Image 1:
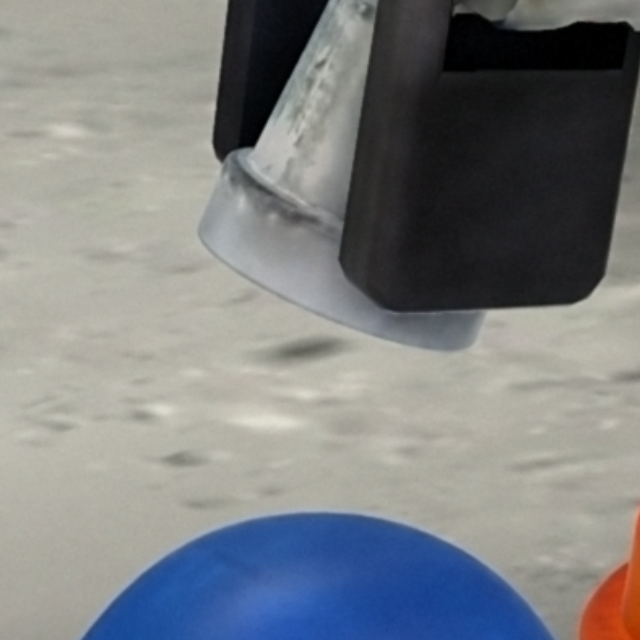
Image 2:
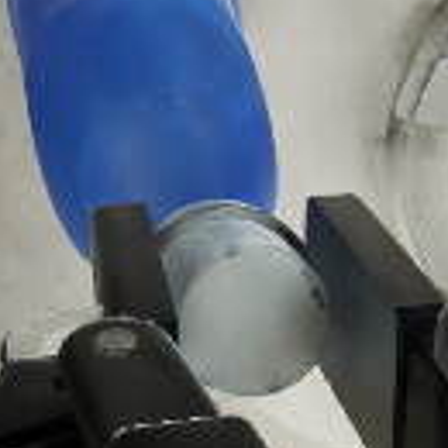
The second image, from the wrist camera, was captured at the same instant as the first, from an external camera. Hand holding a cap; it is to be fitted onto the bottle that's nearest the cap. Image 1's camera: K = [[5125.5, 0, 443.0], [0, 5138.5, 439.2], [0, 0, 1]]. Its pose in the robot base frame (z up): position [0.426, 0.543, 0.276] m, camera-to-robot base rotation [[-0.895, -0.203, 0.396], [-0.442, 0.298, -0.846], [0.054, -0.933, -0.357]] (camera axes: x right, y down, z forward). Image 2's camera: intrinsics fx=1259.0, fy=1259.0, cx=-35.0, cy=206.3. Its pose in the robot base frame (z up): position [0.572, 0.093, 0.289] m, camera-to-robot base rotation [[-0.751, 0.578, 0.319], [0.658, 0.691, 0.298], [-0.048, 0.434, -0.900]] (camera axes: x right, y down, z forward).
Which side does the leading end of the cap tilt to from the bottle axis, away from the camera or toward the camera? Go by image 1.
Toward
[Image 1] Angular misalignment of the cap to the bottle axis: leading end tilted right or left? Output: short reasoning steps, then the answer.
Leading end at (335, 287)
10 mm back along its center line: (379, 180)
If it were straight, that would be at (340, 175)
The difference has a component of 39.4 px right
At about 11.91 px/mm, that's 39.4 / 11.91 = 3.3 mm
Its rear end leans asin(3.3 / 10) = 19° that way, so its leading end points left
=> Left
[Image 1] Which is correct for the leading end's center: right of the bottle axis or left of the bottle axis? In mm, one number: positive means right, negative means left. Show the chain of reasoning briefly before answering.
Leading end at (335, 287), bottle at (304, 535)
Gap along the axis ≈ 24.2 mm
Pushed straight on, it lands at (322, 553)
Its miss has a component of 18.0 px right
Scale that way ≈ 11.56 px/mm
Offset = 18.0 / 11.56 = 1.6 mm
=> 1.6
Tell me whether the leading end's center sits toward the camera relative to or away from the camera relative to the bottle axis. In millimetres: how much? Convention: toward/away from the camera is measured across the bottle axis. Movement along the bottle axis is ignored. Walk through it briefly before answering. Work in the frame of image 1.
Image 1: leading end at (335, 287), bottle at (304, 535)
Image 2: leading end at (216, 289), bottle at (170, 213)
Let g be the gap along the axis, d the offset away from image 1's camera, and s the offset to the right in image 1
s ≈ 1.6 mm
In image 1 it looks 21.0 mm out along the axis: 0.93 g + 0.38 d = 21.0
In image 2 it looks 3.9 mm across the axis (right is positive): -0.79 d + 0.61 s = 3.9
Solving: g = 24.1 mm, d = -3.7 mm
=> 3.7 mm toward
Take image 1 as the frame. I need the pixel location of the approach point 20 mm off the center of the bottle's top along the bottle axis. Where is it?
(315, 318)
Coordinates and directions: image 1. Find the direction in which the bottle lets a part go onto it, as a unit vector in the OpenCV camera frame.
[-0.05, 0.93, 0.36]
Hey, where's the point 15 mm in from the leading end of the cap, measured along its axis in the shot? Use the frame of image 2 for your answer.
(238, 308)
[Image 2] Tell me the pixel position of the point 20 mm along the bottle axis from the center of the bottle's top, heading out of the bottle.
(184, 274)
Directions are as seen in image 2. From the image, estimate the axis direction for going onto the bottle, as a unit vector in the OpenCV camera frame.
[0.05, -0.43, 0.90]
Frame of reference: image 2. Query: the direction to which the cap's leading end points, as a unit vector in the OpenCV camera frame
[0.01, -0.10, 0.99]
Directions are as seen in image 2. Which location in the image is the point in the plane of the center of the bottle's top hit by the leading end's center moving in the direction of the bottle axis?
(196, 213)
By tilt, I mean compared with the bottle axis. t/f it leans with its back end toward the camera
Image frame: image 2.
true
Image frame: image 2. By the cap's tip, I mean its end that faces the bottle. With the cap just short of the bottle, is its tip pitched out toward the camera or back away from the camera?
Back away from the camera
